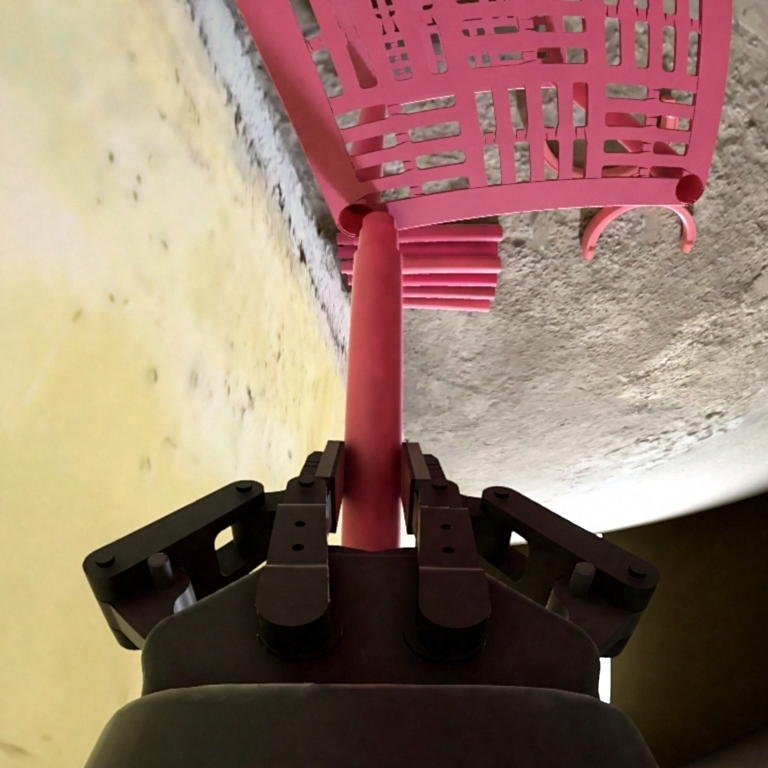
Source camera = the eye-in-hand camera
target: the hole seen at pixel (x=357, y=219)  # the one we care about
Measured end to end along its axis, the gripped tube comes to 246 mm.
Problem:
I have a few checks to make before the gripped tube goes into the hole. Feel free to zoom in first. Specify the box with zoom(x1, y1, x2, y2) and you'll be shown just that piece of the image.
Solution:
zoom(300, 170, 480, 350)
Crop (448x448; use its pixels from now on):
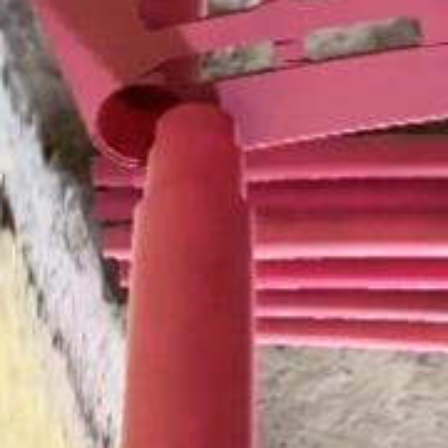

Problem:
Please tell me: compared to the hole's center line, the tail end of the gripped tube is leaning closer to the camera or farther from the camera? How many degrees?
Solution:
Farther, 14°

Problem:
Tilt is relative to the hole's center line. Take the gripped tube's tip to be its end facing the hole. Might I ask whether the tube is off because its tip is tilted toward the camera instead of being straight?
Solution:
Yes

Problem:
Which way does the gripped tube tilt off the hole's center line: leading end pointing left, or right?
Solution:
Left

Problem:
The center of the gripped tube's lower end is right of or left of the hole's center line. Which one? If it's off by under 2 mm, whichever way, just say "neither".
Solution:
Right

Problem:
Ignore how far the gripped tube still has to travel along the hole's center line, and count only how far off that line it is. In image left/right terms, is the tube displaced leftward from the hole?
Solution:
No

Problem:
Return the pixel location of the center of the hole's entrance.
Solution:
(143, 123)

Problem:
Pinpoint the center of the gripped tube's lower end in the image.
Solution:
(197, 130)

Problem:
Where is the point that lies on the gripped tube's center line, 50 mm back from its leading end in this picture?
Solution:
(191, 323)

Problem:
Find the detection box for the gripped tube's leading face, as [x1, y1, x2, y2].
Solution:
[156, 103, 238, 155]

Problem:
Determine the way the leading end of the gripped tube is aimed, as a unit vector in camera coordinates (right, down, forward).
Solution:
[0.02, -0.96, 0.29]

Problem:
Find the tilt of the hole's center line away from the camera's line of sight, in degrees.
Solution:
34°

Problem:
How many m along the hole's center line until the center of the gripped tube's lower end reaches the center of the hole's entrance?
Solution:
0.0028 m

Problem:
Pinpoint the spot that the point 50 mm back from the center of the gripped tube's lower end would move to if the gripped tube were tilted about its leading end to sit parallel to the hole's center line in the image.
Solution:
(189, 282)

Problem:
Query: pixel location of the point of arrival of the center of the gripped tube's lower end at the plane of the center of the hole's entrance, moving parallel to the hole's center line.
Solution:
(197, 123)

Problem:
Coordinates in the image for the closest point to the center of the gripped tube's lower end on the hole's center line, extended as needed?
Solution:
(143, 130)

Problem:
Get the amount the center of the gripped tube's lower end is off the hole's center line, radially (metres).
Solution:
0.0120 m
